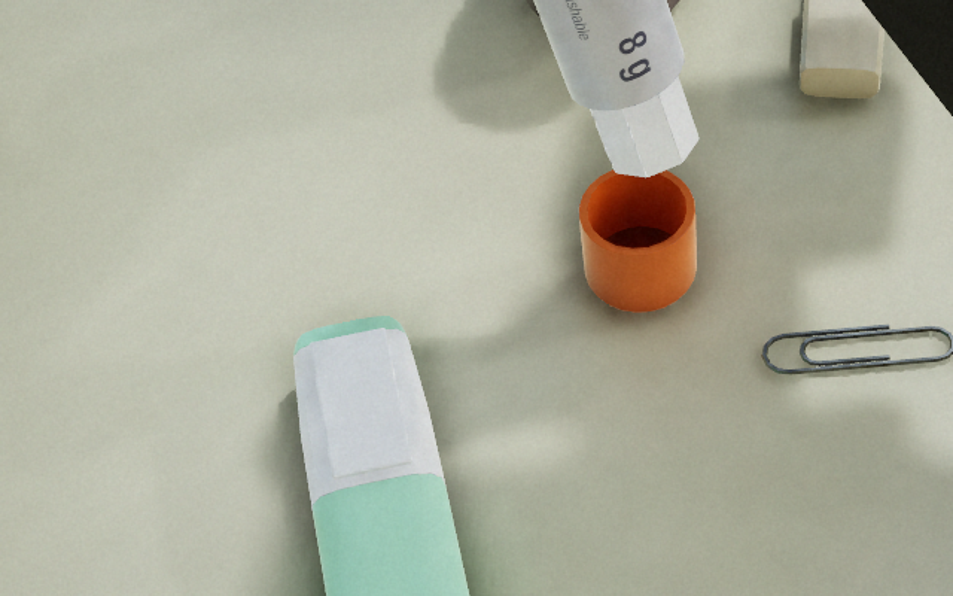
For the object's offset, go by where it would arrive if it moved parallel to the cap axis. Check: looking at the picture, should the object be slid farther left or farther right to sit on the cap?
Farther left
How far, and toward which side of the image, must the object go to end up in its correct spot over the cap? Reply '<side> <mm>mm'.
left 3mm
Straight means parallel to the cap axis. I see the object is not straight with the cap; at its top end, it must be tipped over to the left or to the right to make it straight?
It must be tipped to the right.
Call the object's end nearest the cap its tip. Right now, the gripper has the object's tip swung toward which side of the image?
Right
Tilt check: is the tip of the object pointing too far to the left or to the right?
right
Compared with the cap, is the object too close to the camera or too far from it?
Too close
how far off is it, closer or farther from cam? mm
closer, 2 mm
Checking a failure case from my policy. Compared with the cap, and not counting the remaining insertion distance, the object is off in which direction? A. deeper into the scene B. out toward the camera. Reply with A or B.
B
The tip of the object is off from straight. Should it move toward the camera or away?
away
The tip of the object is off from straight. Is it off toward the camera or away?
toward
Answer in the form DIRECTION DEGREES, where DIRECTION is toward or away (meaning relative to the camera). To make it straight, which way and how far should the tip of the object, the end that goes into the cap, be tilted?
away 11.2
